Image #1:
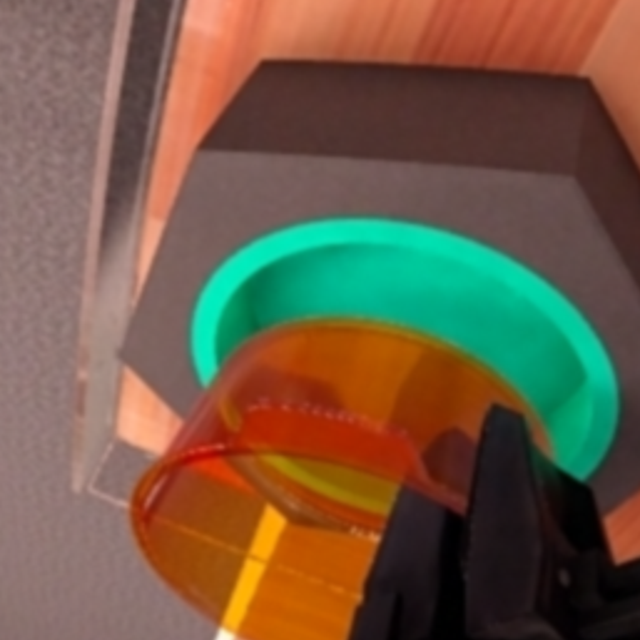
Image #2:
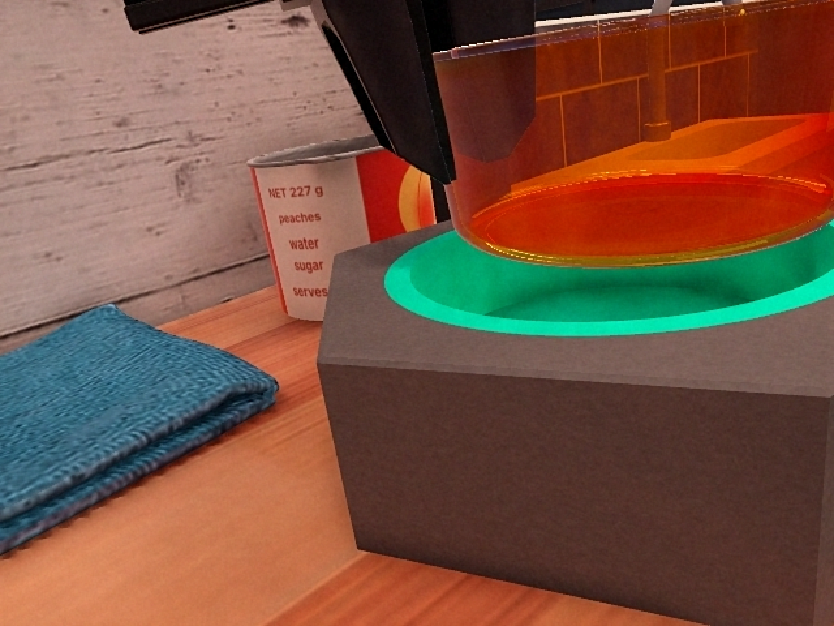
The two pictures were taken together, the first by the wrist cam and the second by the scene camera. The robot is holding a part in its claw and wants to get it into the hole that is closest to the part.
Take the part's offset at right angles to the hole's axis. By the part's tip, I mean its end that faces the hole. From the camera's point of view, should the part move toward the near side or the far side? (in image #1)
Toward the near side.
